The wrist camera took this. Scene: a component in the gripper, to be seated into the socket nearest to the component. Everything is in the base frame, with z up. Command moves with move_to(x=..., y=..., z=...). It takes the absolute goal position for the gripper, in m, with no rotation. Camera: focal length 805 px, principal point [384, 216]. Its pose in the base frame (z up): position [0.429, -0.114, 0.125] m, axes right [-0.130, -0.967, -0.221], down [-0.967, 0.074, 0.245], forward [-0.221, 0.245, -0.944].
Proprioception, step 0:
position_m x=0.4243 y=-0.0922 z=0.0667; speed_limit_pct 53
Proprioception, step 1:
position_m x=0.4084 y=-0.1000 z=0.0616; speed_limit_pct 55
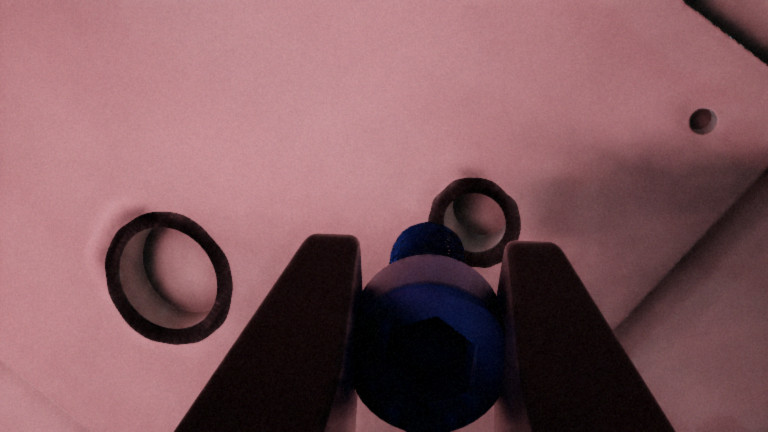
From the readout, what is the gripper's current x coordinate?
0.4084 m
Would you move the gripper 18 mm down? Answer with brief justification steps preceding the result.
Now at x=0.4084 y=-0.1000 z=0.0616
Move by x=0.0000 y=0.0000 z=-0.0180
x: 0.4084 + 0.0000 = 0.4084
y: -0.1000 + 0.0000 = -0.1000
z: 0.0616 - 0.0180 = 0.0436
So: move_to(x=0.4084, y=-0.1000, z=0.0436)
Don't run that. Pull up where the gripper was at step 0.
x=0.4243 y=-0.0922 z=0.0667
